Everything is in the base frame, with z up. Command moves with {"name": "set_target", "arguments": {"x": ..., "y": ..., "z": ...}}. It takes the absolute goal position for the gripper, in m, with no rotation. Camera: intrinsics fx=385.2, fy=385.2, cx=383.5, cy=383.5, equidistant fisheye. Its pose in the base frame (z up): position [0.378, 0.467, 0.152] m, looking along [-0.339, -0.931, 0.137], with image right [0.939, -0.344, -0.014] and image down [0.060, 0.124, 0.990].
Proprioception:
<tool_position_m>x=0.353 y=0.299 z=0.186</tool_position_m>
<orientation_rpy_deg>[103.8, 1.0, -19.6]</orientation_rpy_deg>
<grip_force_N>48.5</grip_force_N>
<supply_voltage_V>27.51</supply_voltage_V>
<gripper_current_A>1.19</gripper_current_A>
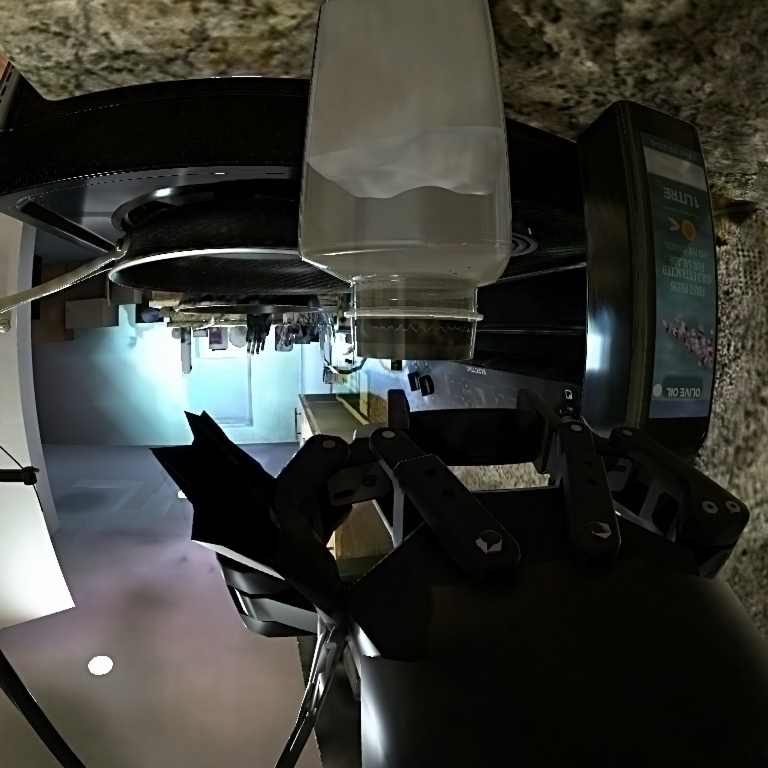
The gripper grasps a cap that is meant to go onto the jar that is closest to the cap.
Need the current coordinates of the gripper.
x=0.353 y=0.299 z=0.186

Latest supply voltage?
27.51 V
